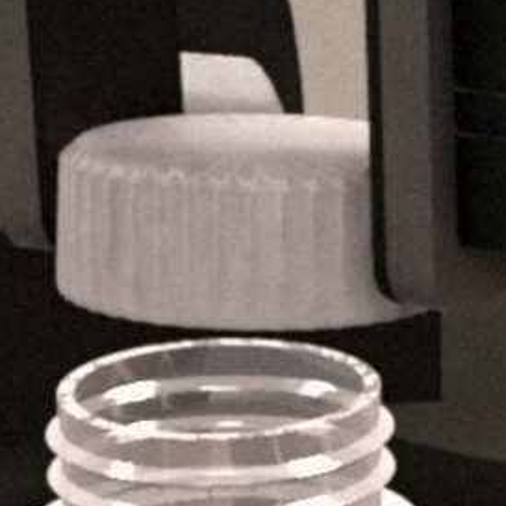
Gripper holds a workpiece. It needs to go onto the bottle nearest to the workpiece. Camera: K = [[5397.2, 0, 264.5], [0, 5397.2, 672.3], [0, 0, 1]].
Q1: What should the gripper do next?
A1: Tilt the workpiece's back end 3 degrees to the left and 6 degrees toward the viewer, pivoting on its bottom. Move the workpiece 3.5 mm to the left and 4.1 mm toward the viewer. Then slide it straight on.
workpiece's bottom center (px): (253, 291)
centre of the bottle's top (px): (218, 387)
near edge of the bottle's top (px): (219, 439)
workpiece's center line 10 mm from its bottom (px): (254, 185)
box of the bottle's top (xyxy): [56, 339, 380, 439]
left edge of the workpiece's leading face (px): (56, 288)
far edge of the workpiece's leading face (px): (250, 253)
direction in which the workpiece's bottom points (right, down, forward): [-0.02, 0.96, 0.26]
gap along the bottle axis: 8.0 mm
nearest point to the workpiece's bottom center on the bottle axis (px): (215, 305)
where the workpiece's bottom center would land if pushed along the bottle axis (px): (255, 372)
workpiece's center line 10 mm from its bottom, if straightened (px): (250, 188)
